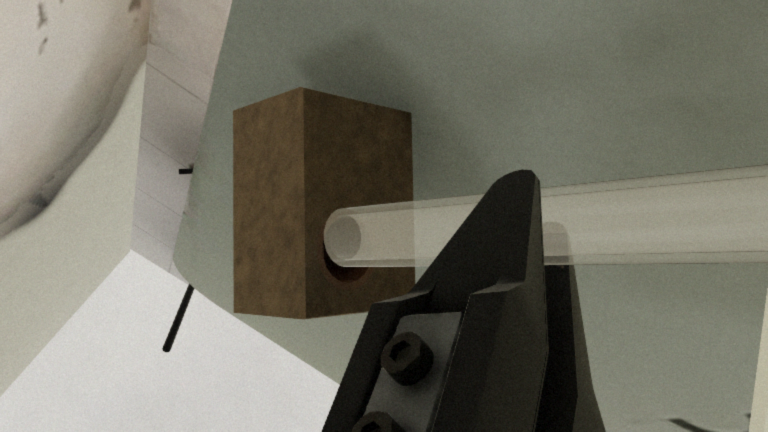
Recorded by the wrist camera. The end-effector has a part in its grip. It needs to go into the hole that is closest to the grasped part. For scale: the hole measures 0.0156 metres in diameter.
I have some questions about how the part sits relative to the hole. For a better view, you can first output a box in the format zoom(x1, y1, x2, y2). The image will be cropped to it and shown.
zoom(150, 120, 450, 420)
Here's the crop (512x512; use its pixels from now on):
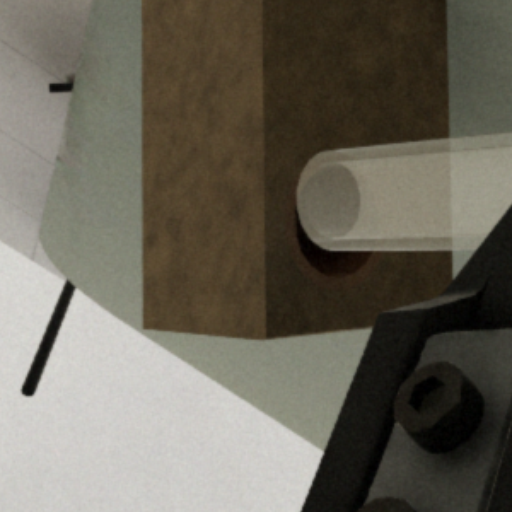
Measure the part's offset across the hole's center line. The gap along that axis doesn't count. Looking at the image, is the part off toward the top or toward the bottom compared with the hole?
It's off toward the top of the image.
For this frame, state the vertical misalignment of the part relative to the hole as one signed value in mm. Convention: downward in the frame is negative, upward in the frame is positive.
+2.8 mm
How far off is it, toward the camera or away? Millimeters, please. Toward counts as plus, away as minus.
+7.1 mm
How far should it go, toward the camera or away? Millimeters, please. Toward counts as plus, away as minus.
-7.1 mm
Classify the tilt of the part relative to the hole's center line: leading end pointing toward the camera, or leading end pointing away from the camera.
Toward
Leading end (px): [333, 200]
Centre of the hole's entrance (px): [338, 221]
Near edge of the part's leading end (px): [296, 201]
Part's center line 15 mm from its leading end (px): [422, 195]
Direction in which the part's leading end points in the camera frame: [-0.75, 0.06, 0.66]
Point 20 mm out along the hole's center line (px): [445, 217]
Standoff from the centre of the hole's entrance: 0.72 cm
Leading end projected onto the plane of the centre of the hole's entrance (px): [298, 202]
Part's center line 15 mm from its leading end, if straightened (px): [417, 195]
